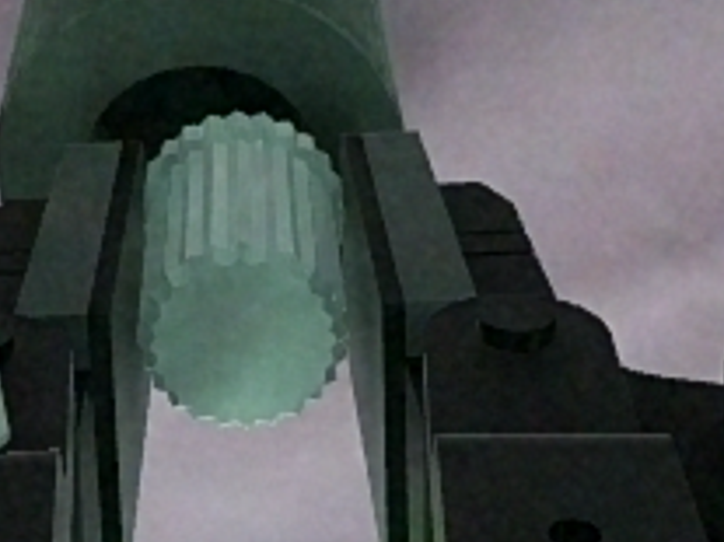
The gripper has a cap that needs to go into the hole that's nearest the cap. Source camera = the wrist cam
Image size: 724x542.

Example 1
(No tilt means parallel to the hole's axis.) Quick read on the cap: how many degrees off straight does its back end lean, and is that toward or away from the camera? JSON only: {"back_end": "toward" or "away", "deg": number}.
{"back_end": "toward", "deg": 8}
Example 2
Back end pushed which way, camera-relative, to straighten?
Away from the camera.
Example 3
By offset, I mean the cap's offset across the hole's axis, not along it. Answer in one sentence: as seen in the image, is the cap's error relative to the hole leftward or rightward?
Its error is rightward.
